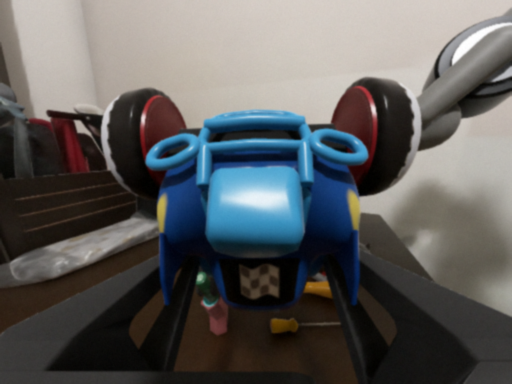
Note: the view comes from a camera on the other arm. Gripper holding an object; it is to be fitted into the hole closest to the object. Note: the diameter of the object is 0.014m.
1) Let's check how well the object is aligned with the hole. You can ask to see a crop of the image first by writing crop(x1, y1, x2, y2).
crop(180, 250, 280, 350)
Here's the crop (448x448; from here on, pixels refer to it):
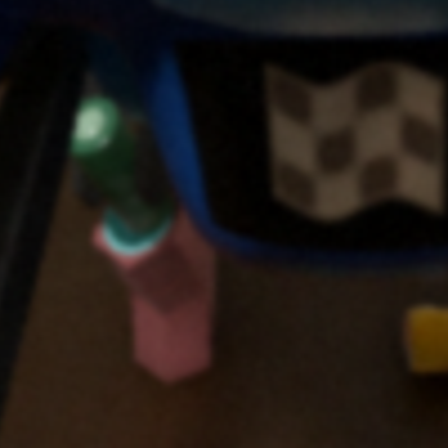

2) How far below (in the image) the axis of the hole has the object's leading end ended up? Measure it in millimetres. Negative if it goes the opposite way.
-0.5

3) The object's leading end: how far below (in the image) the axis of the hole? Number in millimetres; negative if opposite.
-0.5

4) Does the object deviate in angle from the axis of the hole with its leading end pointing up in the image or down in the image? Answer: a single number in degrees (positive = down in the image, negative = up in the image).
-1

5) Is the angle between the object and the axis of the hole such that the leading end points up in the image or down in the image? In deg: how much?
Up, 1 deg

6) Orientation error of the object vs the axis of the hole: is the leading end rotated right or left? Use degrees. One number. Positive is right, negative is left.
0

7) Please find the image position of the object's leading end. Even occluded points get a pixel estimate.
(148, 208)

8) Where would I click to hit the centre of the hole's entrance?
(138, 213)

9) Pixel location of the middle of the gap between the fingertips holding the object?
(116, 201)

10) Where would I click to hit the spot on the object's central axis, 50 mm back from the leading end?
(88, 122)

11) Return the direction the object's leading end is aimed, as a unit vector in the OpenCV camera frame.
[0.14, 0.77, 0.62]

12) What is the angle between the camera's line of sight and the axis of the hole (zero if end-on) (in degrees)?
30 deg

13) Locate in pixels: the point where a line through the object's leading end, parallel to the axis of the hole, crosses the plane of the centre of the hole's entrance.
(150, 211)
